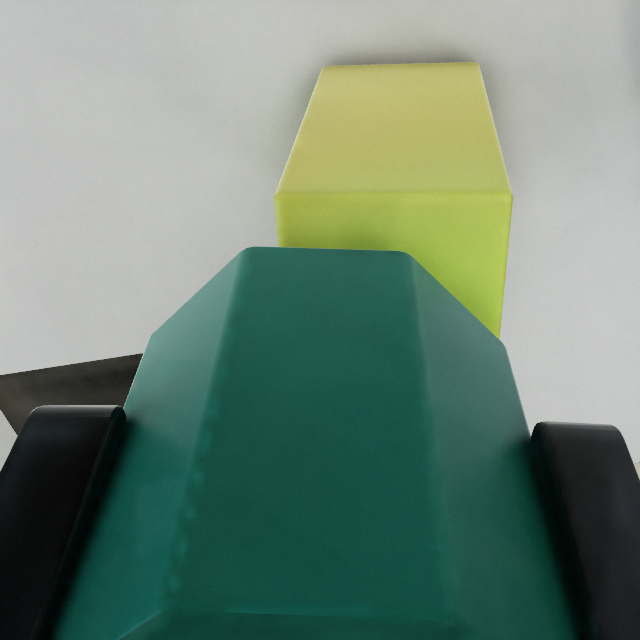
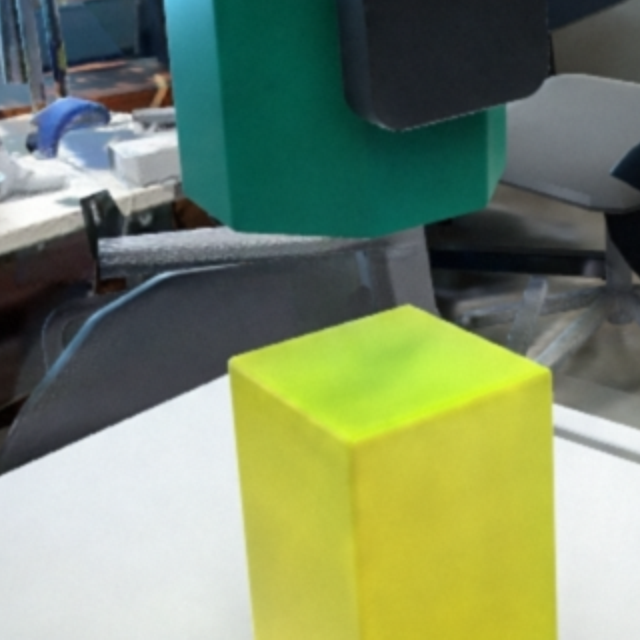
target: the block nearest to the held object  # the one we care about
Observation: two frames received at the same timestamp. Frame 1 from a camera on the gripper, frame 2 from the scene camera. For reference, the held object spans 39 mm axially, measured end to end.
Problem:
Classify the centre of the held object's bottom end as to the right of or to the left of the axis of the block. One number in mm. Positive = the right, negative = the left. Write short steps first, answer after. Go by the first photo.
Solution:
Leading end at [328, 396], block at [391, 295]
Gap along the axis ≈ 21.7 mm
Pushed straight on, it lands at [343, 292]
Its miss has a component of 47.4 px to the left
Scale that way ≈ 7.51 px/mm
Offset = 47.4 / 7.51 = 6.3 mm
Answer: -6.3
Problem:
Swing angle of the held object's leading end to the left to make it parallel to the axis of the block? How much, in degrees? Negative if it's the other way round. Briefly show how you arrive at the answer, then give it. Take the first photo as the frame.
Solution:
Leading end at [328, 396]
20 mm back along its center line: [322, 545]
If it were straight, that would be at [306, 541]
The difference has a component of 16.4 px to the right
At about 11.37 px/mm, that's 16.4 / 11.37 = 1.4 mm
Its back end leans asin(1.4 / 20) = 4° that way, so its leading end points to the left
Answer: -4
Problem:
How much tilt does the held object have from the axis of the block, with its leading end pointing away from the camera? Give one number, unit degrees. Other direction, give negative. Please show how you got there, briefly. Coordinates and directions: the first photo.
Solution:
Leading end at [328, 396]
20 mm back along its center line: [322, 545]
If it were straight, that would be at [306, 541]
The difference has a component of 2.7 px further from the camera
At about 7.51 px/mm, that's 2.7 / 7.51 = 0.4 mm
Its back end leans asin(0.4 / 20) = 1° that way, so its leading end points nearer to the camera
Answer: -1
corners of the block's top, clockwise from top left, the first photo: [270, 194], [516, 193], [497, 385], [288, 380]
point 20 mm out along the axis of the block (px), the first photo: [386, 391]
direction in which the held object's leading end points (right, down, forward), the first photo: [0.03, -0.58, 0.82]
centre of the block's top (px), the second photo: [384, 362]
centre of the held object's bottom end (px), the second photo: [348, 182]
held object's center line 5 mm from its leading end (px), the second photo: [346, 143]
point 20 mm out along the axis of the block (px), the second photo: [374, 206]
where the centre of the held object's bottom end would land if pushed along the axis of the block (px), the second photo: [359, 345]
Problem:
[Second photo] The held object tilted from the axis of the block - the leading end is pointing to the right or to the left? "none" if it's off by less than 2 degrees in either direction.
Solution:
none
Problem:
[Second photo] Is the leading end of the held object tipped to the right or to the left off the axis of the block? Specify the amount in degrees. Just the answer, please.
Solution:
left, 1 degree
